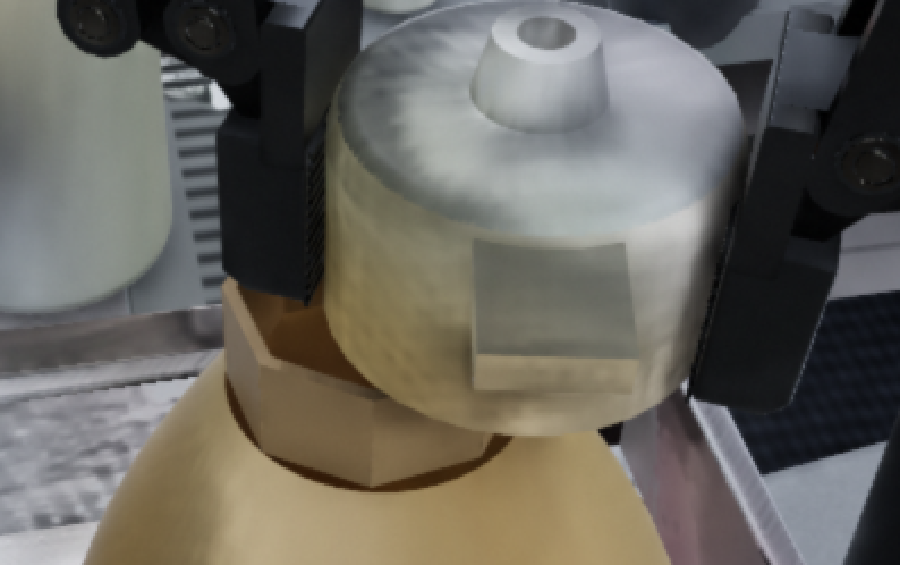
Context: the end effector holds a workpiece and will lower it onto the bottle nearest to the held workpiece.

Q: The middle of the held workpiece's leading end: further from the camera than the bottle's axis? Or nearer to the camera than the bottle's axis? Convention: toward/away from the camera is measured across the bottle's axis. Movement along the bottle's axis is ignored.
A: Nearer
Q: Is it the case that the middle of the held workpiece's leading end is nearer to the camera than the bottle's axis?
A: Yes
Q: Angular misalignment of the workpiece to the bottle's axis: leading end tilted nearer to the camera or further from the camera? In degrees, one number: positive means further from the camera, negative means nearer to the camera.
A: -1
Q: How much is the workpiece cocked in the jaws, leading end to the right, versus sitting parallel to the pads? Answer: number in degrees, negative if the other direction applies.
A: +1
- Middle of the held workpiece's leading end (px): [513, 304]
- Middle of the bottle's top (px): [375, 289]
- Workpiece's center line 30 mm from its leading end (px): [544, 38]
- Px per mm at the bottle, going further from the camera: 6.6
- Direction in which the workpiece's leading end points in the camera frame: [0.02, 0.73, 0.69]
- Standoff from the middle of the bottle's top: 4.1 mm
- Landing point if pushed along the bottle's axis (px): [510, 335]
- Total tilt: 1°
